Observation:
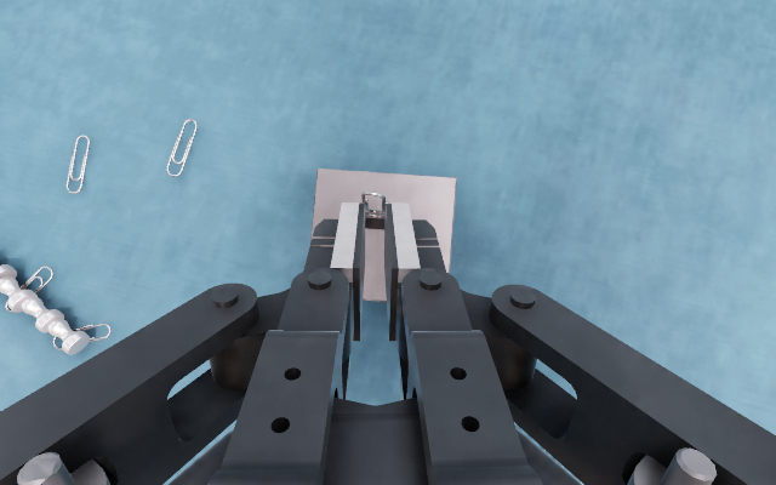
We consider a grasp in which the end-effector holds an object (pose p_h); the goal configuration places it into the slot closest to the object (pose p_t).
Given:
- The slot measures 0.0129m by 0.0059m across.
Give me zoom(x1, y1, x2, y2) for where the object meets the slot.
zoom(310, 180, 440, 310)
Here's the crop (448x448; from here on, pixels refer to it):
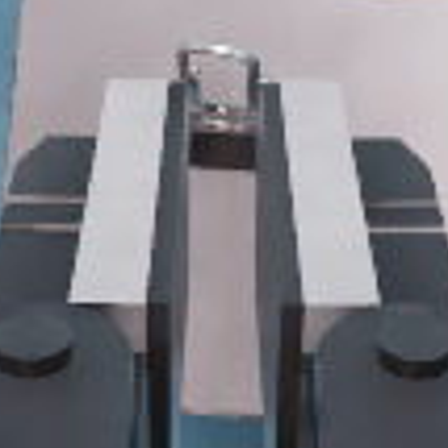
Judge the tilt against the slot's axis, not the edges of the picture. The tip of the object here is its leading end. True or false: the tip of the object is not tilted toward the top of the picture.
True
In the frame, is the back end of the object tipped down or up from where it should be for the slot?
up
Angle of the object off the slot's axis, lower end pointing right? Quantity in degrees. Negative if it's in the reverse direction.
-5
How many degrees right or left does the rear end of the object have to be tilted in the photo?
5° left.
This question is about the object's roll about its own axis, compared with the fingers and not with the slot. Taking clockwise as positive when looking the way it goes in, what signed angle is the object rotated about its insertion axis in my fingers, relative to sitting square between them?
10°
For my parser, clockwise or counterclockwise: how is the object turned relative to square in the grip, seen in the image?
clockwise
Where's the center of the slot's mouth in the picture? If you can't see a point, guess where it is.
(229, 142)
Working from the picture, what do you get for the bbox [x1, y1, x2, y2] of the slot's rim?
[165, 110, 292, 175]
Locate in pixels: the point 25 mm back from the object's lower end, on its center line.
(222, 59)
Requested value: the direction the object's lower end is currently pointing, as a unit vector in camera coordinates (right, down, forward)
[-0.03, 0.16, 0.99]
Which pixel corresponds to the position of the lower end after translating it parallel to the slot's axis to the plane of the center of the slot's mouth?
(233, 140)
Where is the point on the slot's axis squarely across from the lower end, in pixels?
(217, 128)
